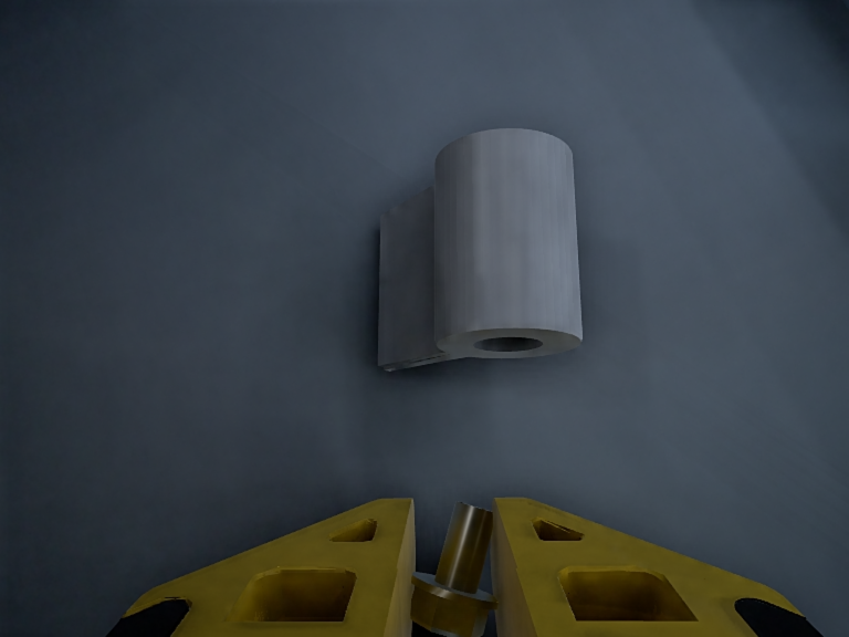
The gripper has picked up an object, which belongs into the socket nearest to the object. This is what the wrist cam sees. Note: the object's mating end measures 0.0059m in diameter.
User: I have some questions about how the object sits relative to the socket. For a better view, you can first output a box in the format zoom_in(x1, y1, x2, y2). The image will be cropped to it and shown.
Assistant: zoom_in(310, 217, 730, 637)
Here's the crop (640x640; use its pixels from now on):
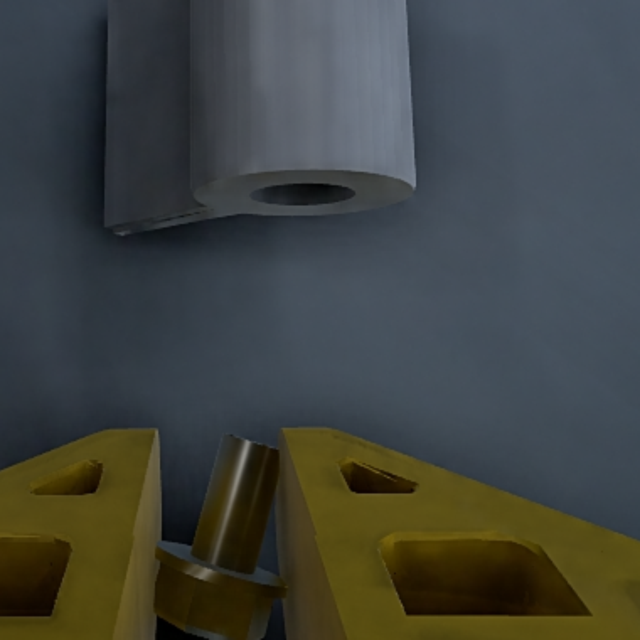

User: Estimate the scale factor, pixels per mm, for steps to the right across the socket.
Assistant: 11.1

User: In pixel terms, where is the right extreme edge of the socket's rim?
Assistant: [356, 194]

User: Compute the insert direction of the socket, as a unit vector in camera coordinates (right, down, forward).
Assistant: [0.00, -0.97, 0.25]

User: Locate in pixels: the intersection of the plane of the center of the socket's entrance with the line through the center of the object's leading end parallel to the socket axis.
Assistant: [250, 211]

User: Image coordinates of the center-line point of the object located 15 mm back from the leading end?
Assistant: [210, 608]

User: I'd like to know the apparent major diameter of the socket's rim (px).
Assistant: 106 px

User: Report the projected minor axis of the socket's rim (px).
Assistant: 22 px

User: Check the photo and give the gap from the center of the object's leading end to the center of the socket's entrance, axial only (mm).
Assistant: 21.7 mm

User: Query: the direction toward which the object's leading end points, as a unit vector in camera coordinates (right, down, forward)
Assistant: [0.28, -0.93, 0.22]

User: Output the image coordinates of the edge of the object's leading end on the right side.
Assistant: [285, 451]

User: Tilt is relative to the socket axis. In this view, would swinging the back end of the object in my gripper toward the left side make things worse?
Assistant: Yes

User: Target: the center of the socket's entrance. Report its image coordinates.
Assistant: [302, 194]

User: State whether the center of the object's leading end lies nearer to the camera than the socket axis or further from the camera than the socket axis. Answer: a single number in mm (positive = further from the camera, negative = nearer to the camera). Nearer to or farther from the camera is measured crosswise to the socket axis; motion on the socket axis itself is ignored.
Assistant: +7.5

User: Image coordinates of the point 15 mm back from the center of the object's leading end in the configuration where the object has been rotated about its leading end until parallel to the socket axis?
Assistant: [256, 616]

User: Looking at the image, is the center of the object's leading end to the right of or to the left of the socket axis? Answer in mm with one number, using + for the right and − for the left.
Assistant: -4.9

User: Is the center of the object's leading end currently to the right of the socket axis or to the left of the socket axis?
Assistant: left
